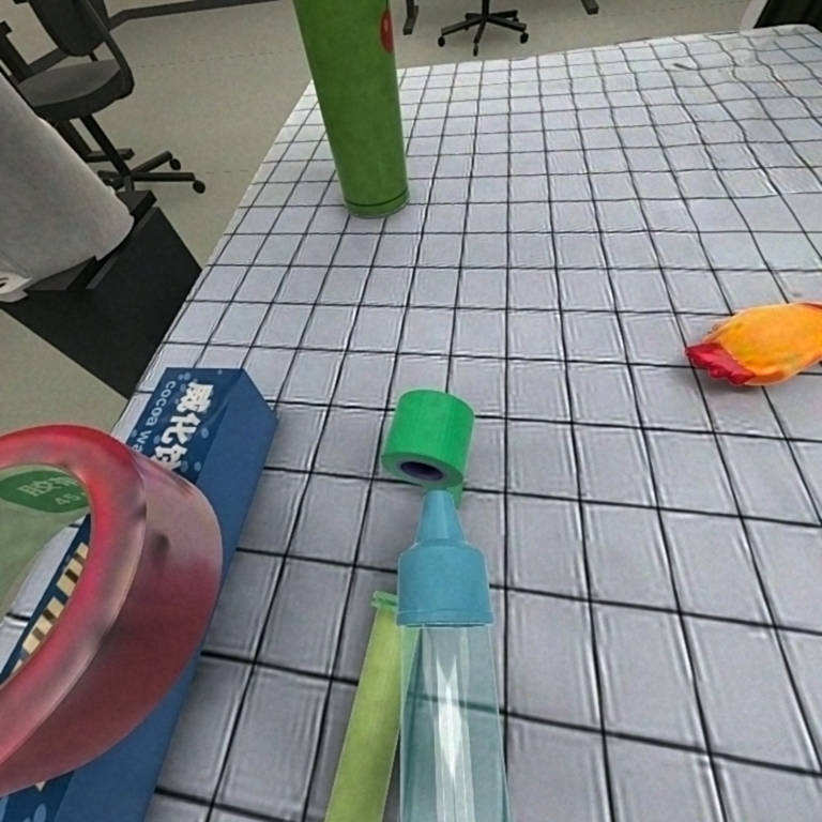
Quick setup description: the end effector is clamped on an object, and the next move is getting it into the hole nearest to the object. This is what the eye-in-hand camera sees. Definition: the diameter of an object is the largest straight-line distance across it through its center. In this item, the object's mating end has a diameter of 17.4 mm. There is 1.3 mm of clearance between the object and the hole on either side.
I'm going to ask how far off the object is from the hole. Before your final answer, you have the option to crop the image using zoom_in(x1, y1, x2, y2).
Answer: zoom_in(330, 400, 580, 650)
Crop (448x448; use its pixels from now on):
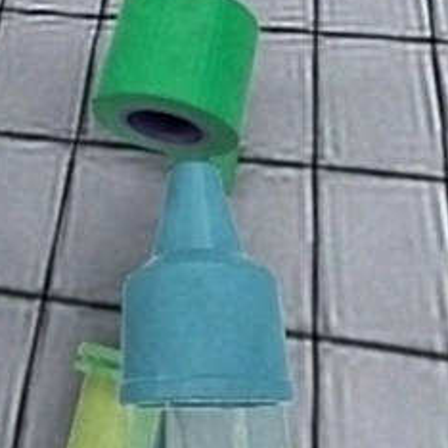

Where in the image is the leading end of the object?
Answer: (194, 168)

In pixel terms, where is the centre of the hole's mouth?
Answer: (164, 127)

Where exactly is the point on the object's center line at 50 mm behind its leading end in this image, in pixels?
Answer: (206, 417)

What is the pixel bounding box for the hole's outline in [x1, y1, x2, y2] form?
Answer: [125, 110, 203, 143]

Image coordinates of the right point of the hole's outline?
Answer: (203, 136)

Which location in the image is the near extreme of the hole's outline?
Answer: (166, 112)

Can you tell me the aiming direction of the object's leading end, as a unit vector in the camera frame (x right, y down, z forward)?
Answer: [-0.01, -0.84, 0.54]

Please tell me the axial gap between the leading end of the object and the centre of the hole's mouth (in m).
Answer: 0.010 m

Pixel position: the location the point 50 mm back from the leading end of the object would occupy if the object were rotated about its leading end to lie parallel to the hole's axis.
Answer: (143, 409)

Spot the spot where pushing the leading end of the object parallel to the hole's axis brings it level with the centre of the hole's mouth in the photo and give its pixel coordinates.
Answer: (202, 128)

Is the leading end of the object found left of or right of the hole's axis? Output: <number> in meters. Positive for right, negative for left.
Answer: 0.009

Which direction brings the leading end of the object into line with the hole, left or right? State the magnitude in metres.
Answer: Left, 0.009 m

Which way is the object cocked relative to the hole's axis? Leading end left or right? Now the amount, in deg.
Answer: Left, 14 degrees

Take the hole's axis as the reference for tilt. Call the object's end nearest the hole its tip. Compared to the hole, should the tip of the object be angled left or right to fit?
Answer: Right.

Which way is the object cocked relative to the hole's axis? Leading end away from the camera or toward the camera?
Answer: Away

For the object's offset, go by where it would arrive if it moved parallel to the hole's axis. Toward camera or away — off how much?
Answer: 5 mm toward the camera.

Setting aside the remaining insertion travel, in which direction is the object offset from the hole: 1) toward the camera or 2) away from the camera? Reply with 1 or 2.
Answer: 1

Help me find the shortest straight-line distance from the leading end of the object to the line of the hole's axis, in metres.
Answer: 0.011 m
